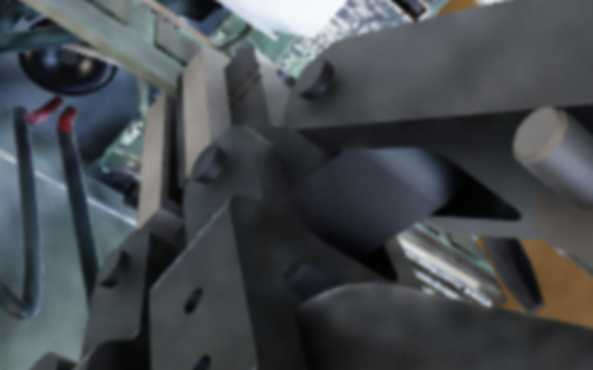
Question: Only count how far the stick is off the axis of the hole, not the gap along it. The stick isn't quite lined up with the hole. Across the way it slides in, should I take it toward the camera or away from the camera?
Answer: toward
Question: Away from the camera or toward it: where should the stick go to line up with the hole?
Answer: Toward it
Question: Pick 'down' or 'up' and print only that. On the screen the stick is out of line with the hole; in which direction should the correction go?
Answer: up
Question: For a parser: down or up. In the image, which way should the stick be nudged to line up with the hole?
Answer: up
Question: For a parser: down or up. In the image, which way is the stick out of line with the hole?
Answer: down
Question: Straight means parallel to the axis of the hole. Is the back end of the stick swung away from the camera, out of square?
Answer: Yes
